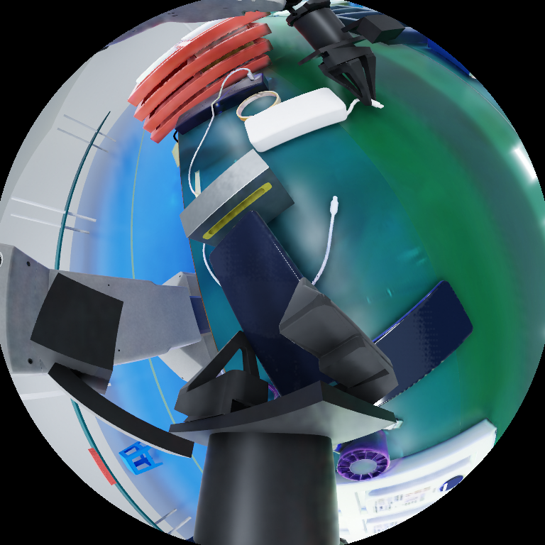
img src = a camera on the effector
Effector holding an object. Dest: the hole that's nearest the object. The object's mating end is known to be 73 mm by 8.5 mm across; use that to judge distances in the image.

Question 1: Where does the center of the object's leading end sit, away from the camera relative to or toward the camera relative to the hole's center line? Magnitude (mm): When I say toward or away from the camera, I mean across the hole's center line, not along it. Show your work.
Leading end at (229, 233), hole at (235, 211)
Gap along the axis ≈ 15.0 mm
Pushed straight in, it lands at (224, 223)
Its miss has a component of 5.0 px away from the camera
Scale that way ≈ 0.57 px/mm
Offset = 5.0 / 0.57 = 8.8 mm
Answer: Away, 8.8 mm
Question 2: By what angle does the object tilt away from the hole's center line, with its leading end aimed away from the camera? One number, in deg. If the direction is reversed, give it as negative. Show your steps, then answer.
If it were straight, the object would be seen about 57° from end-on
It's seen about 51° from end-on
Its back end leans 57 - 51 = 6° toward the camera, so its leading end points away from the camera
Answer: 6
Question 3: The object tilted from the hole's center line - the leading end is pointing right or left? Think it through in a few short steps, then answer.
Leading end at (229, 233)
50 mm back along its center line: (251, 272)
If it were straight, that would be at (250, 275)
The difference has a component of 2.1 px right
At about 1.1 px/mm, that's 2.1 / 1.1 = 1.9 mm
Its back end leans asin(1.9 / 50) = 2° that way, so its leading end points left
Answer: Left
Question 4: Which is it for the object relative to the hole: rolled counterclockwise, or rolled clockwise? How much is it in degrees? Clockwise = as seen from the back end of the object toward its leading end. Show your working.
Across its leading end, its midline runs from (210, 255) to (251, 209)
Matched to the hole, that would run from (208, 254) to (254, 211)
So it's rolled about 7° counterclockwise
Answer: Counterclockwise, 7 deg
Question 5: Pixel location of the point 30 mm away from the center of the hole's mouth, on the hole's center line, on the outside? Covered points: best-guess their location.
(247, 233)
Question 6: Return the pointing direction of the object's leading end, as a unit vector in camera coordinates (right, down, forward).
[-0.49, -0.78, 0.39]
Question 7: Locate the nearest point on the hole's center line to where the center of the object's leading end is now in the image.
(240, 222)
